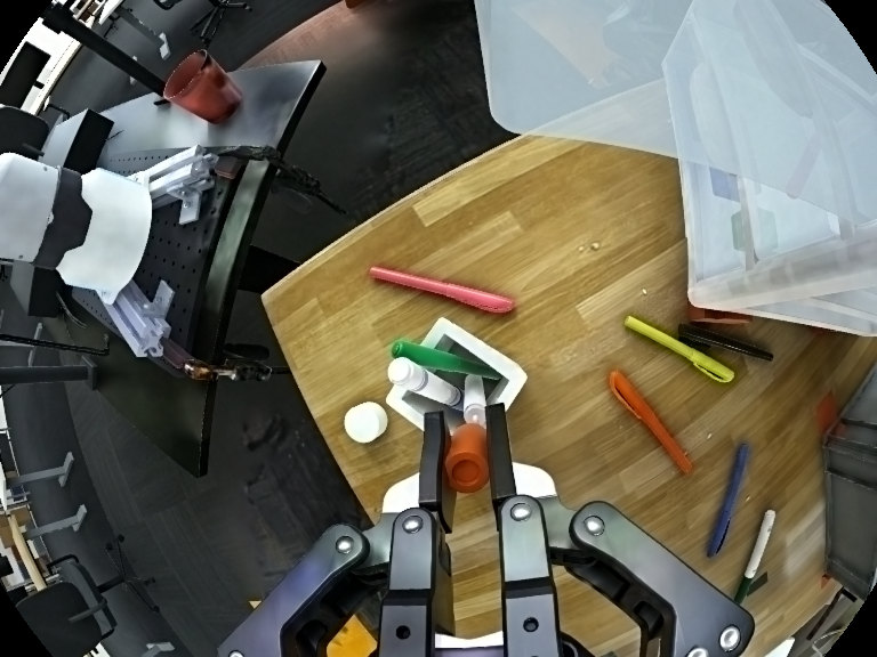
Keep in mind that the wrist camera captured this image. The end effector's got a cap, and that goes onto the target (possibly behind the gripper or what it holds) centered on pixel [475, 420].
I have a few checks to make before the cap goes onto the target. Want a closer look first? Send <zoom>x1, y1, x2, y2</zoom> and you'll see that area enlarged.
<zoom>380, 380, 500, 500</zoom>
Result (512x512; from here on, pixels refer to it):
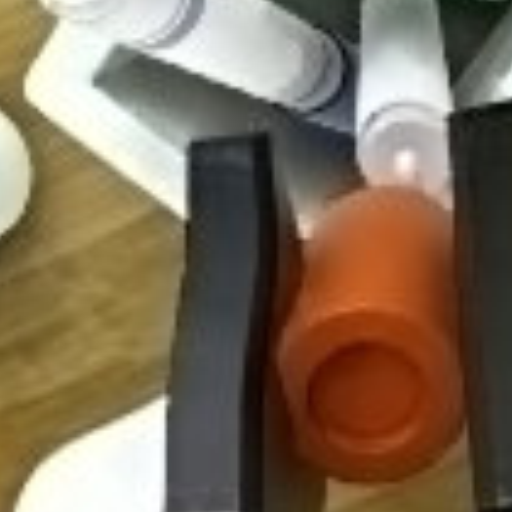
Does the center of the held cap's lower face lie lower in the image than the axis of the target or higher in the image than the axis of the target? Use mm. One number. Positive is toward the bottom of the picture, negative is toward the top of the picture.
-4
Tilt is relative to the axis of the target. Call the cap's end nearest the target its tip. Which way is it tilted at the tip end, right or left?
left
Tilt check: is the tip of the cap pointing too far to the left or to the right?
left
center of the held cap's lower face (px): (387, 266)
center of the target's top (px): (406, 173)
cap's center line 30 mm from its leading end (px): (369, 384)
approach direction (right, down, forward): [0.17, 0.05, 0.98]
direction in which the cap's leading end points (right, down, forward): [0.13, 0.03, 0.99]
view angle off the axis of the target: 12.8°
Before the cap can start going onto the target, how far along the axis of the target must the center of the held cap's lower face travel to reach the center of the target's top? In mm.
Hard to tell when looking along the axis: roughly 50 to 71 mm. A side view would help.
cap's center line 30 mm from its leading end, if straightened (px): (356, 375)
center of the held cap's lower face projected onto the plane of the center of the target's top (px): (421, 143)
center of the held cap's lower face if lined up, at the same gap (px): (365, 307)
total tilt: 2.3°
